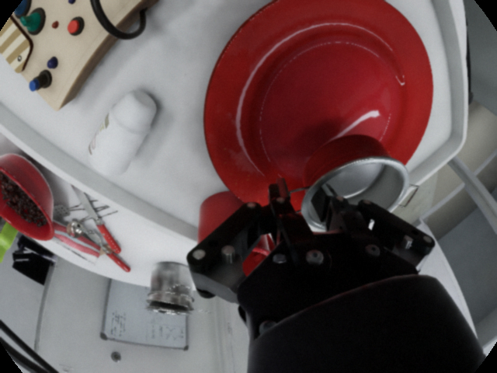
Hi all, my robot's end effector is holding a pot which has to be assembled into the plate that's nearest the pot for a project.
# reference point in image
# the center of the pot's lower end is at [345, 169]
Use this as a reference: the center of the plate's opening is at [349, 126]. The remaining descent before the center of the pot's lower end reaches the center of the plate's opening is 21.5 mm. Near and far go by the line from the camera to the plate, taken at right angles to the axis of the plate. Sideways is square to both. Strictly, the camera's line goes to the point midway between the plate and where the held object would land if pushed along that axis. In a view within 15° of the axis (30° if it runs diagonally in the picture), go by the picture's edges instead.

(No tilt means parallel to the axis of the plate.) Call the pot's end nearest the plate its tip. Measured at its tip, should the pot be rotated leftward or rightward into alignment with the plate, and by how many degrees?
Leftward, 9°

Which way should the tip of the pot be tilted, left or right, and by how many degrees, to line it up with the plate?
Left, 9 degrees

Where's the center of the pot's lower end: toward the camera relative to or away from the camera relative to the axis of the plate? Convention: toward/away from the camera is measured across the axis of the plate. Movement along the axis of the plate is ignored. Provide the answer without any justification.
Away

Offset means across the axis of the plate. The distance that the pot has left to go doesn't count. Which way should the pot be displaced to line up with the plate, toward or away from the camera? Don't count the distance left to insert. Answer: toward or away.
toward
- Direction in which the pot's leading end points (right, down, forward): [0.02, -0.76, 0.65]
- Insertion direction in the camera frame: [-0.12, -0.69, 0.71]
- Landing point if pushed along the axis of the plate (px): [336, 156]
